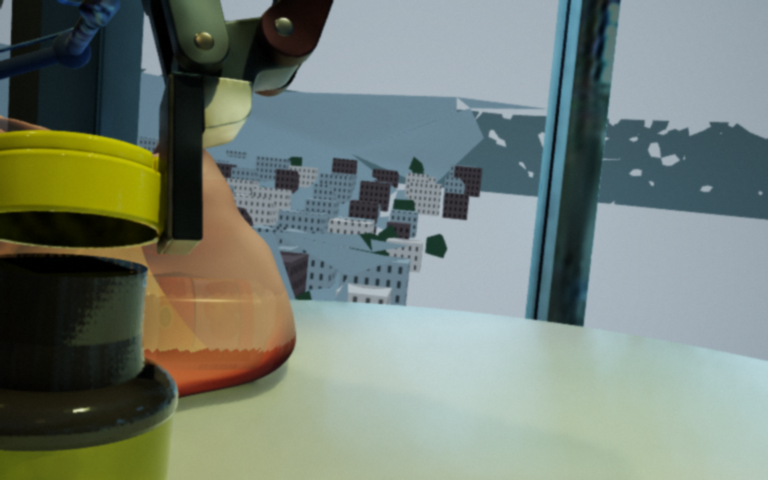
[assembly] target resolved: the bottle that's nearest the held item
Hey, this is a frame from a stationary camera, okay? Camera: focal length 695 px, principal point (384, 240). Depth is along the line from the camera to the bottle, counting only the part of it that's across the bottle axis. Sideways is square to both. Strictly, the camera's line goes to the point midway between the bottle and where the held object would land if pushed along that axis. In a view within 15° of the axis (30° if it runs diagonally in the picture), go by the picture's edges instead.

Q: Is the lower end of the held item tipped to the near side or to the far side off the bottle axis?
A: near side
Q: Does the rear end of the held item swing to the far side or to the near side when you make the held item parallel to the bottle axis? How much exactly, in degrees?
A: near side, 18°
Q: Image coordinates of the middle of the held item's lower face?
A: (68, 231)
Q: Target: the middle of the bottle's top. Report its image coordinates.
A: (66, 263)
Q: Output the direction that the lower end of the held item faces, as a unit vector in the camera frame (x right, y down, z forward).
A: [0.03, 0.98, -0.20]
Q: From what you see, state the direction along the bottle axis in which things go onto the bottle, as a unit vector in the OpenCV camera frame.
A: [-0.10, 0.99, 0.09]
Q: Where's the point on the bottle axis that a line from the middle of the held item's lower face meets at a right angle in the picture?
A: (68, 232)
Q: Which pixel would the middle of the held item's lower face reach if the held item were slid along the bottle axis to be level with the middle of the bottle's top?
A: (67, 262)
